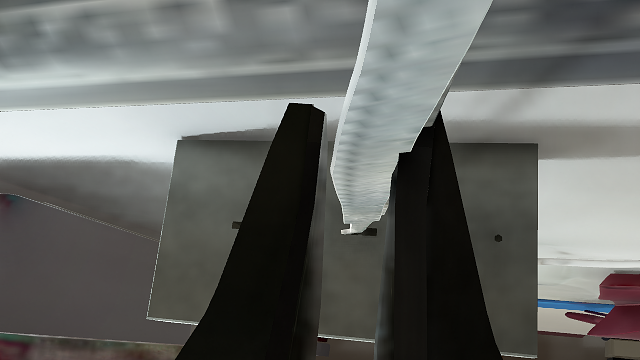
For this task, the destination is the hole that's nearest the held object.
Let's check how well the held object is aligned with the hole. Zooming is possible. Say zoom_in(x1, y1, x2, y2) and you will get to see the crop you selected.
zoom_in(310, 190, 410, 290)
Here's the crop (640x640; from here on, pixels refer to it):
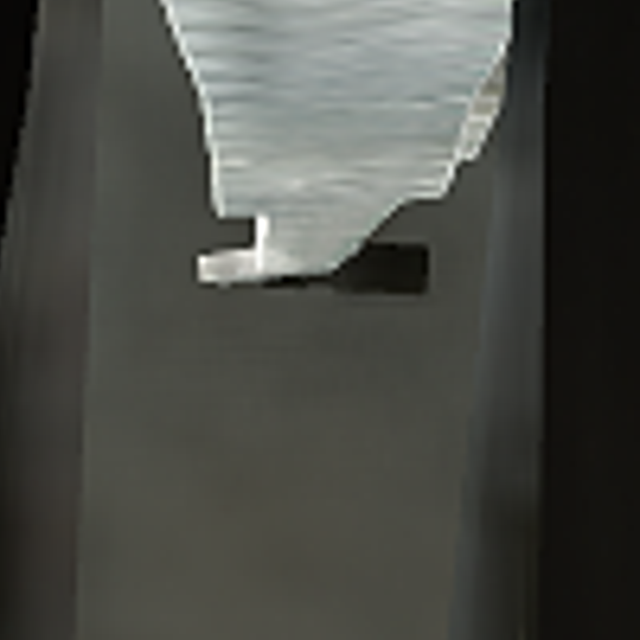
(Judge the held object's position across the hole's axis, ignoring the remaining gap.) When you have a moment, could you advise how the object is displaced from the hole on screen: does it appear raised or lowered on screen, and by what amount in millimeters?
Lowered, 1.2 mm
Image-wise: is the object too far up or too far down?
Too far down
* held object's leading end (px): (269, 266)
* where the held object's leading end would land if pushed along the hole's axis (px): (294, 292)
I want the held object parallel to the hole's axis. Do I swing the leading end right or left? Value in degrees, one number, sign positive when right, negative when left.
12
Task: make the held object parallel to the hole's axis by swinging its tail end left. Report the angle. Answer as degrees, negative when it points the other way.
12
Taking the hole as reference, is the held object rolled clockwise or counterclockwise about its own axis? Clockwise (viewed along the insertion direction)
counterclockwise
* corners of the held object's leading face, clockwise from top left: (206, 260), (328, 247), (331, 272), (209, 285)
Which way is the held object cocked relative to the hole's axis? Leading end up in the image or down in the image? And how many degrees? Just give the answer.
up, 7°
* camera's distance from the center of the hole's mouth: 18.9 cm
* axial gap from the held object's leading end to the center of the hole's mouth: 6.3 mm
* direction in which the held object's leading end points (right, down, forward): [0.04, 0.18, 0.98]
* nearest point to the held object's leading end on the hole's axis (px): (320, 239)
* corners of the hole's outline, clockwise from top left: (263, 237), (430, 245), (426, 295), (259, 287)
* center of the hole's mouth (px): (344, 266)
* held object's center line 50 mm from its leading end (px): (294, 129)
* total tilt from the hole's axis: 14°
